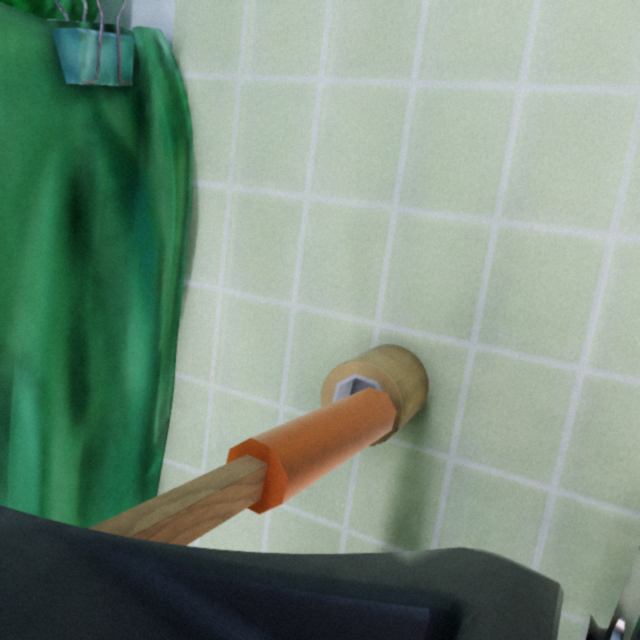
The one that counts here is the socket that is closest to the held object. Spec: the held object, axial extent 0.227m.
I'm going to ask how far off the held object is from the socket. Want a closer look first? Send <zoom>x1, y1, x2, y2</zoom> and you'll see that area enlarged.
<zoom>290, 320, 470, 500</zoom>
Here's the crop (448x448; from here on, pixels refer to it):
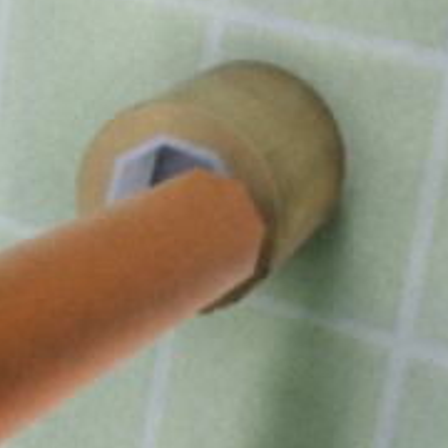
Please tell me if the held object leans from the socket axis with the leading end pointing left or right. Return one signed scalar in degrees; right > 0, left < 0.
0.2
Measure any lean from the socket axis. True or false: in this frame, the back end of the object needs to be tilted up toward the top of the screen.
False
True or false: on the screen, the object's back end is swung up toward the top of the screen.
True
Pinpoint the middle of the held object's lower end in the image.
(205, 230)
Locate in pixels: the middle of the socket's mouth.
(173, 209)
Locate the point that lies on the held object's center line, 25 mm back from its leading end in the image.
(131, 270)
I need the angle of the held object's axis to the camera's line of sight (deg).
23.9
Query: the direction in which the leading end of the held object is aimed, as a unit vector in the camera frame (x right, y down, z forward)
[0.44, -0.05, 0.90]
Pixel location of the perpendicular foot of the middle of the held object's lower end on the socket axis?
(148, 227)
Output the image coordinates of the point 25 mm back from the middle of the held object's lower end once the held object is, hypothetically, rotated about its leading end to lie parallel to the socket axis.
(132, 287)
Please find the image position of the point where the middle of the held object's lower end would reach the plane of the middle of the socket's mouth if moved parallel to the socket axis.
(229, 211)
